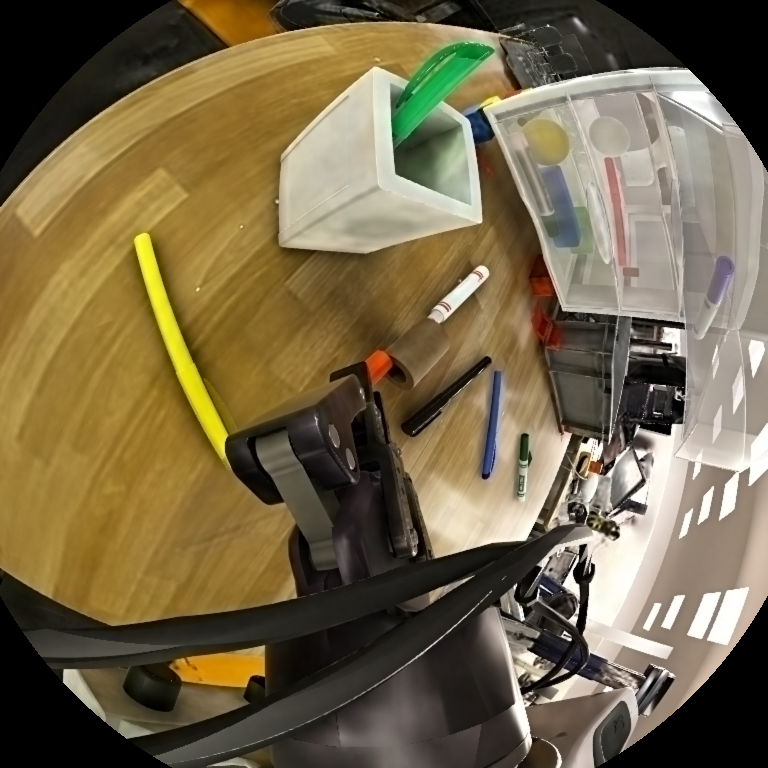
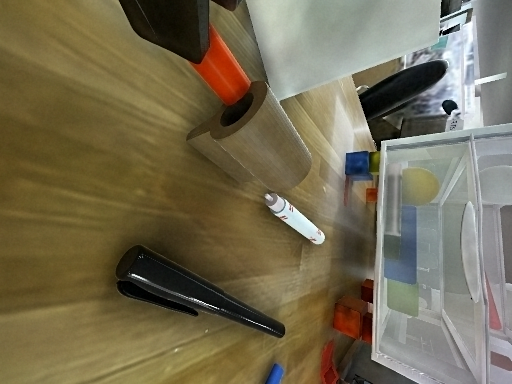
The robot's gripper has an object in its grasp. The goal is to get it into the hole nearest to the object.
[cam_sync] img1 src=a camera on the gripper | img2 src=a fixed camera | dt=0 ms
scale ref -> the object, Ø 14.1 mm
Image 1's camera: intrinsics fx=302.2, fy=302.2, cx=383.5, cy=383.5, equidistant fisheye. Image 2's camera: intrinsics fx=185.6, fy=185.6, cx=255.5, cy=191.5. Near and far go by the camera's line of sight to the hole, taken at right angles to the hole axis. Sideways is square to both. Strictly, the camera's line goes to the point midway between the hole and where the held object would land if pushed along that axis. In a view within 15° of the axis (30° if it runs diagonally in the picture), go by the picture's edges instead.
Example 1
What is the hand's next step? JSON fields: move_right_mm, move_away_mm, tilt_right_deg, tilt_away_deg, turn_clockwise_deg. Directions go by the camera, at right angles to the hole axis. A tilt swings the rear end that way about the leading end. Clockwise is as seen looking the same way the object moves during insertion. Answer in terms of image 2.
{"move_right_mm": -4.6, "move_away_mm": -10.5, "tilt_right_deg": 0, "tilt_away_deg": 0, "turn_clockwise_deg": 0}
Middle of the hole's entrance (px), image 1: (395, 372)
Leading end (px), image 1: (384, 359)
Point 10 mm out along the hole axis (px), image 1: (385, 382)
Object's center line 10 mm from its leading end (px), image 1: (373, 368)
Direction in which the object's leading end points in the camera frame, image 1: [0.64, -0.64, 0.42]
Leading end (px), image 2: (237, 93)
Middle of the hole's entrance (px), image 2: (236, 109)
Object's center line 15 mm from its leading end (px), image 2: (212, 60)
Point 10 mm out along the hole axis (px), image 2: (218, 88)
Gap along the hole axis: 0 mm
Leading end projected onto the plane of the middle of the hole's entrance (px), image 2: (237, 93)
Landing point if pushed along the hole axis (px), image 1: (384, 358)
